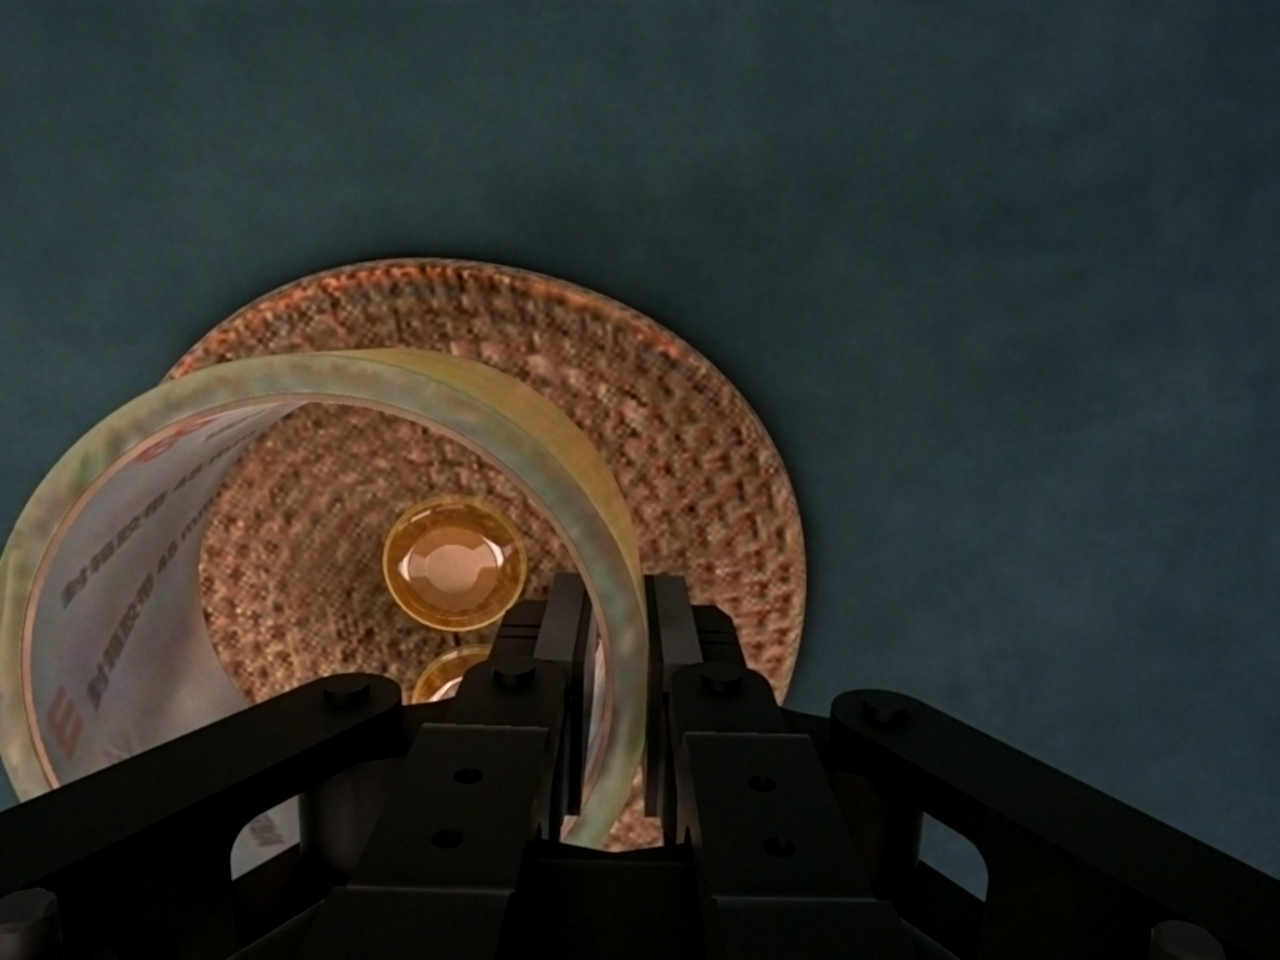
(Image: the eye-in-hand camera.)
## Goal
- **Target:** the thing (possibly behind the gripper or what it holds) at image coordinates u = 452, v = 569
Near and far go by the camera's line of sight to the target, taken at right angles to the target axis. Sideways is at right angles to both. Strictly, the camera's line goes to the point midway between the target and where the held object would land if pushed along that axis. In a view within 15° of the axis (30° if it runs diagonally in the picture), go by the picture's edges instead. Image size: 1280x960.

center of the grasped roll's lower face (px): (405, 585)
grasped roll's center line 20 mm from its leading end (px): (379, 616)
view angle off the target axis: 21.5°
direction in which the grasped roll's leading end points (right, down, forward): [-0.02, -0.15, 0.99]
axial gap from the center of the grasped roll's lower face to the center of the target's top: 19 mm
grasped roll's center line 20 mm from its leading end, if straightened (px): (382, 628)
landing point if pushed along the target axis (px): (423, 553)
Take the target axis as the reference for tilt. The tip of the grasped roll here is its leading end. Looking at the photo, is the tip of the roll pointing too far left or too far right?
It's pointing too far right.
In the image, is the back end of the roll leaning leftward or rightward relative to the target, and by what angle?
Leftward, 3.7°
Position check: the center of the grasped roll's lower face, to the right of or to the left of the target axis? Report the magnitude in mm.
7 mm left
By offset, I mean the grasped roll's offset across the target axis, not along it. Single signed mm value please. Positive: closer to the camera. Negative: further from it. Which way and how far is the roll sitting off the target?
1
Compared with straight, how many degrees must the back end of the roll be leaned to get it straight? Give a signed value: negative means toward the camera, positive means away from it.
+4.7°
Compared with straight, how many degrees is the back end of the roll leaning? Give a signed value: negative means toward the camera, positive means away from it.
-4.7°
